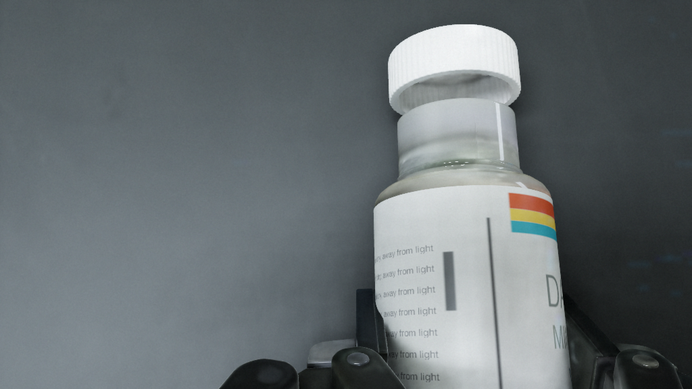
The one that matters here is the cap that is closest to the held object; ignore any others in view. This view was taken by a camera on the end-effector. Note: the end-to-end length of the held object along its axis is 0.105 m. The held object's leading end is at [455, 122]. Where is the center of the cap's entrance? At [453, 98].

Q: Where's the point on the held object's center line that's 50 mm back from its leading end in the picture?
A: [465, 289]

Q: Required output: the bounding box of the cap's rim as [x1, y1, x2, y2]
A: [396, 73, 512, 119]

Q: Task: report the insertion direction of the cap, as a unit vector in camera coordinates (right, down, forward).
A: [-0.01, -0.97, 0.24]

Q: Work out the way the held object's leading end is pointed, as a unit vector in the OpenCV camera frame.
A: [-0.01, -0.96, 0.26]

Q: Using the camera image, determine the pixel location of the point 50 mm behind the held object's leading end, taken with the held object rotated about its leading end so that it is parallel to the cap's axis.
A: [466, 290]

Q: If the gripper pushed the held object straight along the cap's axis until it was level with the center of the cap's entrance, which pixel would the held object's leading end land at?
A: [453, 96]

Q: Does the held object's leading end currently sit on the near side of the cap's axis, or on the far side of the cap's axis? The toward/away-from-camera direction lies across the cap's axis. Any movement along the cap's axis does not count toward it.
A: Near side

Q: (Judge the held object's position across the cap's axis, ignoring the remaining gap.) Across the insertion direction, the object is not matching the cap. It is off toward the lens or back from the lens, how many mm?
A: Toward the lens, 1.8 mm.

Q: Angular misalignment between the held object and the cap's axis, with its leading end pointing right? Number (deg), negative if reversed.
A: 0

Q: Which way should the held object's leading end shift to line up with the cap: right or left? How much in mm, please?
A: Right, 0.1 mm

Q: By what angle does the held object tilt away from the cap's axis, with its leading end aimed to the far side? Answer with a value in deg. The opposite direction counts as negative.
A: 1

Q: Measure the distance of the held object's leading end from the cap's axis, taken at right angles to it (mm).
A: 1.8 mm
